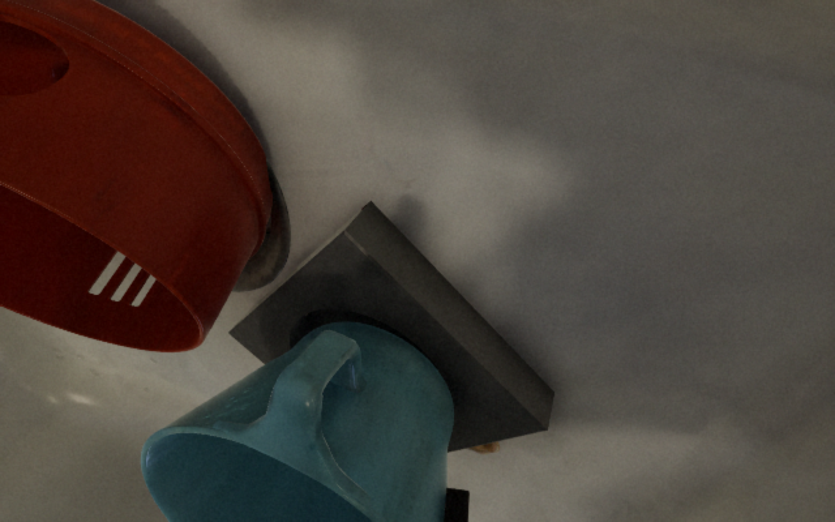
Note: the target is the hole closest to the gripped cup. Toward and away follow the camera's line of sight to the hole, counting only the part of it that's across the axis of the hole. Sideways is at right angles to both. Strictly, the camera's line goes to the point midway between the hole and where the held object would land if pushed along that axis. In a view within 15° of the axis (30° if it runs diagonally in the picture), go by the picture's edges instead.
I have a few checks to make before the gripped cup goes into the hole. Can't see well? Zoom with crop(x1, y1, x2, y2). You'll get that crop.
crop(170, 122, 570, 522)
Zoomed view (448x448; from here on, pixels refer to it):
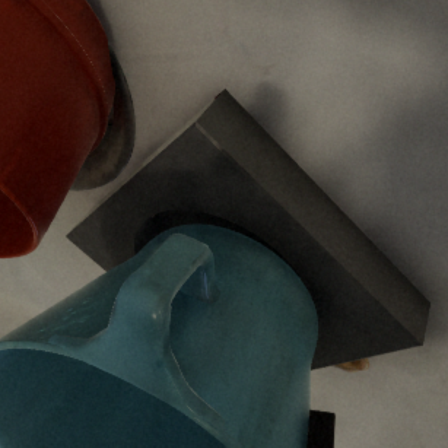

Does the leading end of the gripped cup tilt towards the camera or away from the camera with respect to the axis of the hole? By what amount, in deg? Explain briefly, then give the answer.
Leading end at (229, 296)
50 mm back along its center line: (154, 423)
If it were straight, that would be at (155, 431)
The difference has a component of 5.8 px towards the camera
At about 1.17 px/mm, that's 5.8 / 1.17 = 5.0 mm
Its rear end leans asin(5.0 / 50) = 6° that way, so its leading end points away from the camera
Answer: 6° away

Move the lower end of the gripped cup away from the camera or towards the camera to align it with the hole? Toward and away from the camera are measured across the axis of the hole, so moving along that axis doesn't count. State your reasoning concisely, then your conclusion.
Leading end at (229, 296), hole at (220, 285)
Gap along the axis ≈ 4.3 mm
Pushed straight in, it lands at (234, 287)
Its miss has a component of 5.6 px towards the camera
Scale that way ≈ 1.48 px/mm
Offset = 5.6 / 1.48 = 3.8 mm
Answer: Away

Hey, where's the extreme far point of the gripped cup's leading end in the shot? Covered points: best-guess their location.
(203, 341)

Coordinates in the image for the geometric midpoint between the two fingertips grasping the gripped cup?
(301, 430)

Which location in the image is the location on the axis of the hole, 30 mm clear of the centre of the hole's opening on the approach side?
(179, 355)

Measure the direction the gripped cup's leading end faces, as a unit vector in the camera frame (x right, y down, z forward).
[0.35, -0.50, 0.79]
